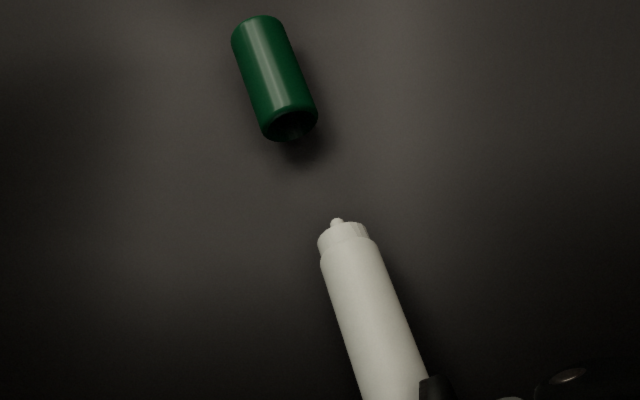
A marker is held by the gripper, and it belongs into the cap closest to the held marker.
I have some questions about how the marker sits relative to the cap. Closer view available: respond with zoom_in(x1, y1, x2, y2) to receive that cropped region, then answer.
zoom_in(170, 10, 560, 400)
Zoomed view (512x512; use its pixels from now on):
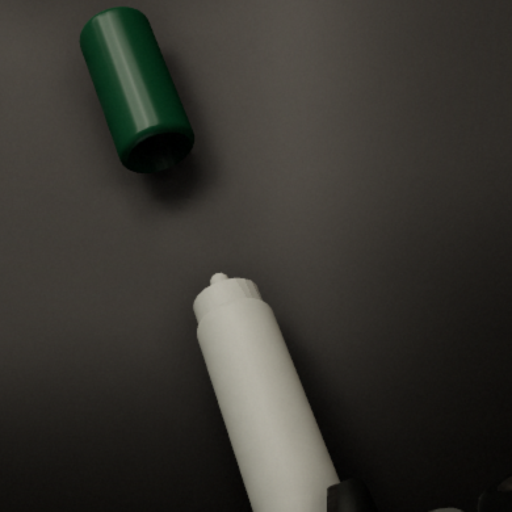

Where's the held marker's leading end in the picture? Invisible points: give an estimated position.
(217, 275)

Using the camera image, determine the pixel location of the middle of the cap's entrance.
(159, 152)

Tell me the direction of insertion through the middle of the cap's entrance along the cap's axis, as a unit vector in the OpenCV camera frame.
[-0.32, -0.85, 0.42]

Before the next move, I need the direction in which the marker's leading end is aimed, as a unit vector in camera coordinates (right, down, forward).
[-0.26, -0.76, 0.60]

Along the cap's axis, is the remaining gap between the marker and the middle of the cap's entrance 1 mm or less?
no

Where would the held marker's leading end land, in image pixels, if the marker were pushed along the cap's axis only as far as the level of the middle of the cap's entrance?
(168, 148)

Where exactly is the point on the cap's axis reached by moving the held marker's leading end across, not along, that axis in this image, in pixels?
(207, 279)

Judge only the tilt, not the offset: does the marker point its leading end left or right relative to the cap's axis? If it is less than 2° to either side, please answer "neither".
neither

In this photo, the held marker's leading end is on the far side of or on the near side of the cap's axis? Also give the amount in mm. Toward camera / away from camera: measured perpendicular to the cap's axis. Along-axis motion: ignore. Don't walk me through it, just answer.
0.2 mm to the near side

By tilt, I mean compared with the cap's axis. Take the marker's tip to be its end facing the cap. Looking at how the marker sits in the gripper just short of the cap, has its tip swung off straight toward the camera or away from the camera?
Its tip has swung 12° away from the camera.
